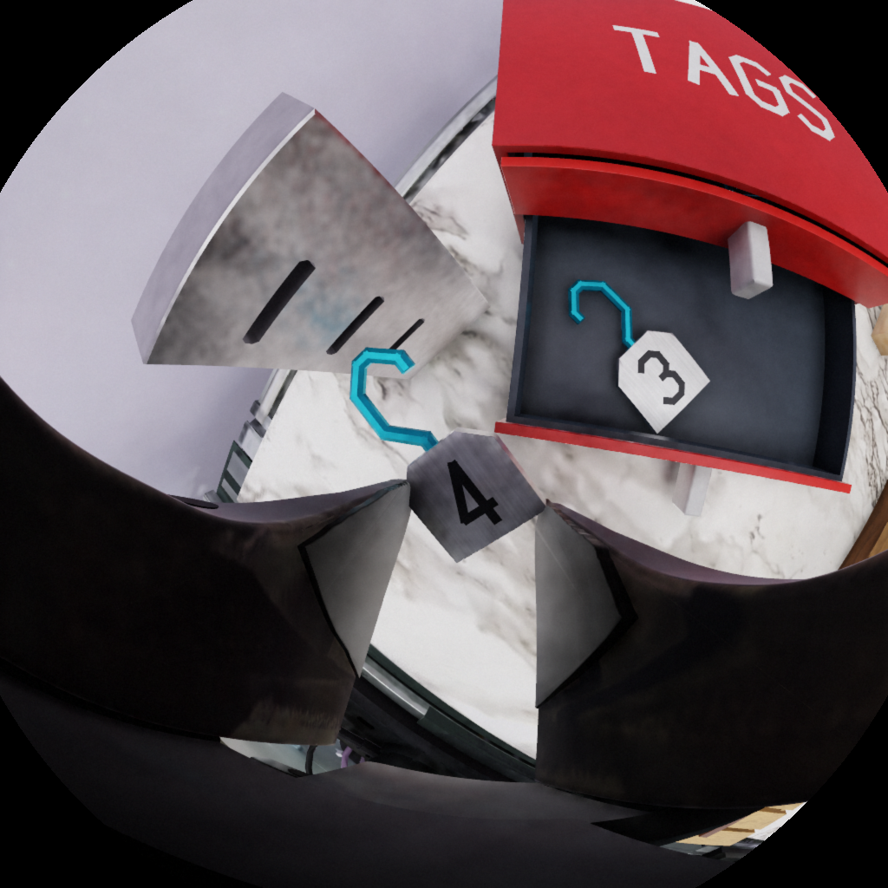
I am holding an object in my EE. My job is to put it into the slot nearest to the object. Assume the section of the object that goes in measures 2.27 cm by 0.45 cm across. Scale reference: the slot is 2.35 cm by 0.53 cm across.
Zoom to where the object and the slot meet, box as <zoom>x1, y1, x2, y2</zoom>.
<zoom>140, 190, 560, 610</zoom>
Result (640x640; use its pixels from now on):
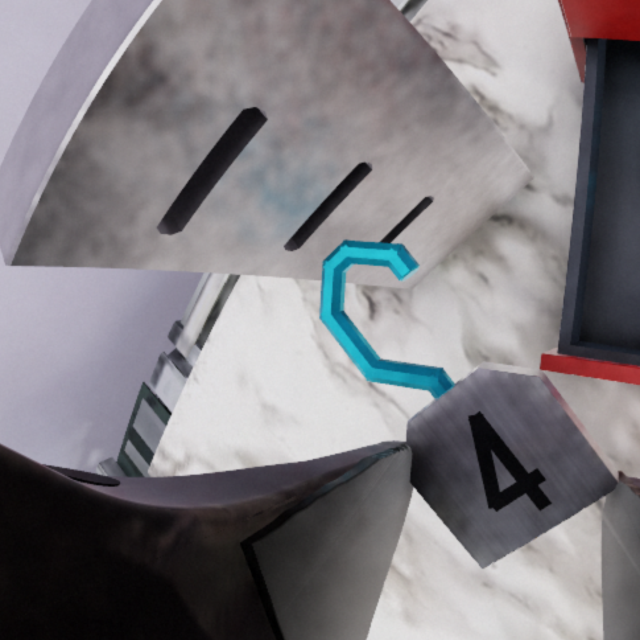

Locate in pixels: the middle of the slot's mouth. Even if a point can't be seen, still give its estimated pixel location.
(327, 207)

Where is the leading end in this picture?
(335, 250)

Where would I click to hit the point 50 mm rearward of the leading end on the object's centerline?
(491, 450)

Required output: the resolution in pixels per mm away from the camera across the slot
2.5

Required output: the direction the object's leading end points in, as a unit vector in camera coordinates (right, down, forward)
[-0.62, -0.79, -0.05]

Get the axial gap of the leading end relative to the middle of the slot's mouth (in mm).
5 mm

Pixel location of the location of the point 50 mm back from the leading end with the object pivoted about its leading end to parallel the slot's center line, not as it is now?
(494, 454)

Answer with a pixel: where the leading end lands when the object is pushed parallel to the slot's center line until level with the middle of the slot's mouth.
(321, 232)

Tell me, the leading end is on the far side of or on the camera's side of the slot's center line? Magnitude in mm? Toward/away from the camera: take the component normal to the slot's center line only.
Far side, 7 mm

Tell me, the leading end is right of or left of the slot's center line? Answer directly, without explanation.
Left

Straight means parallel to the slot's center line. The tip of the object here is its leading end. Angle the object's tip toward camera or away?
away

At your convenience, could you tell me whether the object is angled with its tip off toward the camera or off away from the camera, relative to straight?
Toward

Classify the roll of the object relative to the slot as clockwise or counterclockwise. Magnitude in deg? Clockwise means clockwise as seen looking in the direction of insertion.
0°
